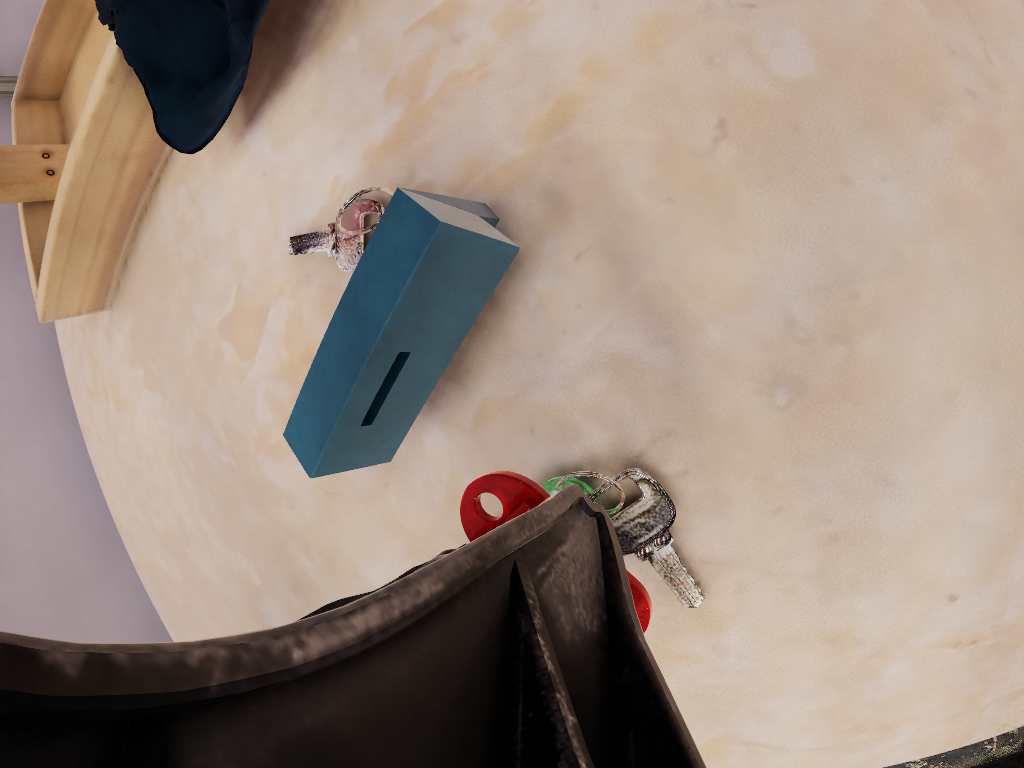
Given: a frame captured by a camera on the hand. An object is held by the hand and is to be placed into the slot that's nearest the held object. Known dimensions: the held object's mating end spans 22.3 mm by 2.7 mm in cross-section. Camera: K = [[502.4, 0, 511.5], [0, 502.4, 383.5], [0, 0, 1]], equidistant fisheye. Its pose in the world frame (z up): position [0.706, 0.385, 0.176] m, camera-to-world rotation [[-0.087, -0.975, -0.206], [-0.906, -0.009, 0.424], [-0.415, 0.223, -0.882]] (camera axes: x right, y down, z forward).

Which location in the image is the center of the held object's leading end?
[470, 483]
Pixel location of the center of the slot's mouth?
[384, 390]
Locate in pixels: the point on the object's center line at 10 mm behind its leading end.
[503, 517]
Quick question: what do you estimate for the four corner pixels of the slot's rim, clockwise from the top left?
[399, 351], [411, 351], [371, 424], [359, 426]
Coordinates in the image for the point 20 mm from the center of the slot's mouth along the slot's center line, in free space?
[432, 448]
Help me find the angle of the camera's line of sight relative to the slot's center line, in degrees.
58
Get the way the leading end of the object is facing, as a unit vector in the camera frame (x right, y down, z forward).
[-0.71, -0.68, 0.19]
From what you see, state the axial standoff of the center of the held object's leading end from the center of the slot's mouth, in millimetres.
32.8
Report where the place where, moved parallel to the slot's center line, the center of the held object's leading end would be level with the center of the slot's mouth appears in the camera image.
[384, 383]
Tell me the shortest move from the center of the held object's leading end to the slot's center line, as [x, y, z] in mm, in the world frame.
[-2.0, 1.3, -1.0]
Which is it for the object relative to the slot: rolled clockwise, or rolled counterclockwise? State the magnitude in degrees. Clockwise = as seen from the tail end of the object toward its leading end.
2° counterclockwise
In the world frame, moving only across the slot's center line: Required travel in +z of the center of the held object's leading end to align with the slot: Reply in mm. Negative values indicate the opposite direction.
-1.0
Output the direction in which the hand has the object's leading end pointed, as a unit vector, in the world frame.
[0.68, 0.73, -0.03]
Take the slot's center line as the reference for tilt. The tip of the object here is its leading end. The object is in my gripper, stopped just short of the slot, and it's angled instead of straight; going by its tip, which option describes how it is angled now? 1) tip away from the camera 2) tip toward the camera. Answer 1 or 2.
2
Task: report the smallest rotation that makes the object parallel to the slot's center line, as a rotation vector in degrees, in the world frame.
[-8, 8, 5]
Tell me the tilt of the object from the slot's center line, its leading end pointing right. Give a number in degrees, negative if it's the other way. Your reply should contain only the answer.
-3
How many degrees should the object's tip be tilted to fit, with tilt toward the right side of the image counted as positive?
3°
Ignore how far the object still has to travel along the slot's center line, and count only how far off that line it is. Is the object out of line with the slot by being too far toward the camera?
Yes
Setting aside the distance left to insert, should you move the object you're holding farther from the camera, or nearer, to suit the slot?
Farther
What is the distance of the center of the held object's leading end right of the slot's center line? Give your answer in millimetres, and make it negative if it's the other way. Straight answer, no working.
+1.2
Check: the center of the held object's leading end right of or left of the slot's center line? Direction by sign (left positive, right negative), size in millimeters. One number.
-1.2
